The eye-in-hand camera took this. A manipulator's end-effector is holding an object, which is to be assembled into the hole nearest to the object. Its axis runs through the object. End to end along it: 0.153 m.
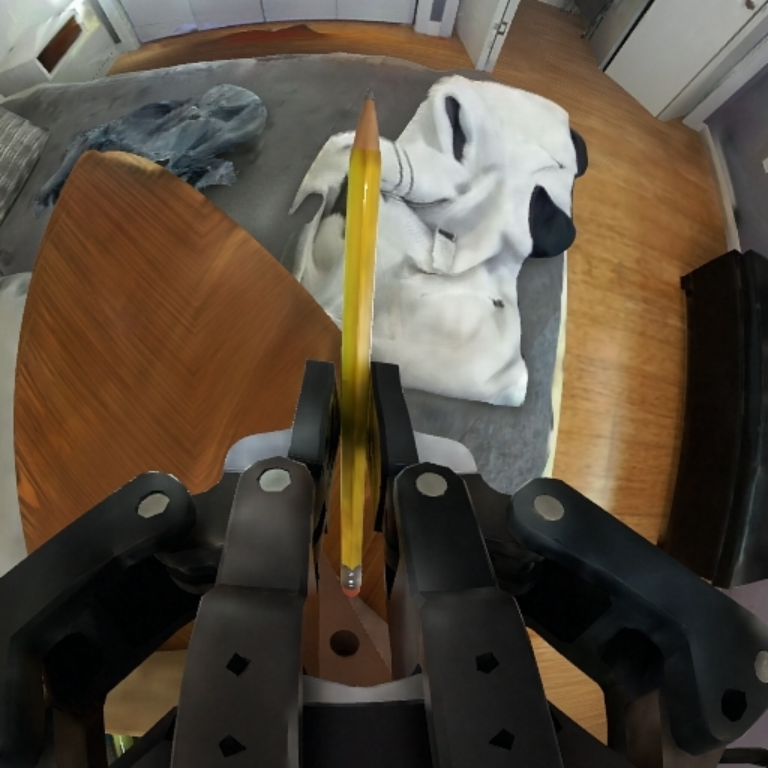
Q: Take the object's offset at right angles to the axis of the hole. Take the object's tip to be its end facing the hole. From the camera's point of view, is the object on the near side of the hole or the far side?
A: The far side.

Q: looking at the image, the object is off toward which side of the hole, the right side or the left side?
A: the right side

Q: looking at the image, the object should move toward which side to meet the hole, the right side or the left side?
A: the left side
